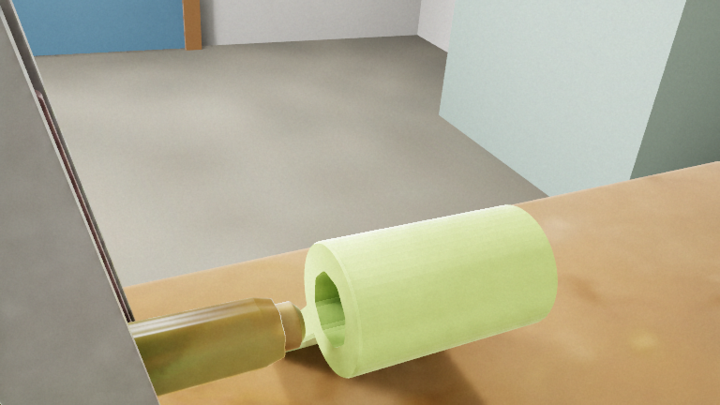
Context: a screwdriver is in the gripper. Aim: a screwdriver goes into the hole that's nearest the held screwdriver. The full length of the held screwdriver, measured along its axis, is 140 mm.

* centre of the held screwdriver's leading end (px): (299, 323)
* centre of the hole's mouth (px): (329, 309)
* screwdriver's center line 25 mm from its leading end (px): (180, 351)
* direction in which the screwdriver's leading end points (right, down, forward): [0.89, -0.14, 0.43]
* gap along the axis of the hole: 6.8 mm
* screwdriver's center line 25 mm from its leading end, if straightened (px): (180, 352)
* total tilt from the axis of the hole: 1°
